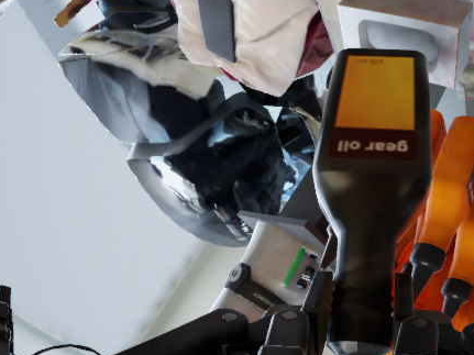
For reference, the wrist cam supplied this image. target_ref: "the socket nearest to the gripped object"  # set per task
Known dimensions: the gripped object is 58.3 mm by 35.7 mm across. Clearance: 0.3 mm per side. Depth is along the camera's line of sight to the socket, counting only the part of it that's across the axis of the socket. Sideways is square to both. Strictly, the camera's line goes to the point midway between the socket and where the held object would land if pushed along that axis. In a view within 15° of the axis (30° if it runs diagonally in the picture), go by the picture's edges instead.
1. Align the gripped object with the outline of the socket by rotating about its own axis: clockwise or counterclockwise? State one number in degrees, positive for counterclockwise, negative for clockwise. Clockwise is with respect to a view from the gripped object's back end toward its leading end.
4
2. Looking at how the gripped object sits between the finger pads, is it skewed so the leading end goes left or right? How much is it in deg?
Right, 1 deg
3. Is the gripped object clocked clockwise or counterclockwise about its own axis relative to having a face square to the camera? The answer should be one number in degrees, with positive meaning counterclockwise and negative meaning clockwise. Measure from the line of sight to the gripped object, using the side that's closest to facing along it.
4
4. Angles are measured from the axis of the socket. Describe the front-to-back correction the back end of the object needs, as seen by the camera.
Leaning away from the camera
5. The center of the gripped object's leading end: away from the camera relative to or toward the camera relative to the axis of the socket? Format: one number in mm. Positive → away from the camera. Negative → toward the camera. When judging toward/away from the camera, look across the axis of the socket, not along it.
0.6
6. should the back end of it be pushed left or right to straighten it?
left
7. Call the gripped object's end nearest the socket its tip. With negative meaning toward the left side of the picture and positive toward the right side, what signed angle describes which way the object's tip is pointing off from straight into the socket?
-18°
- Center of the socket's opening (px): [396, 46]
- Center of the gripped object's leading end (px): [381, 68]
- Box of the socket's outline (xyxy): [356, 17, 438, 76]
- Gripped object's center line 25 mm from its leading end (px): [379, 93]
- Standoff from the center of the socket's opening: 24.6 mm
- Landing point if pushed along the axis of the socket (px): [396, 46]
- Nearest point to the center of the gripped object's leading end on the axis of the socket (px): [382, 67]
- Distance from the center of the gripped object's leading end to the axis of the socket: 0.6 mm
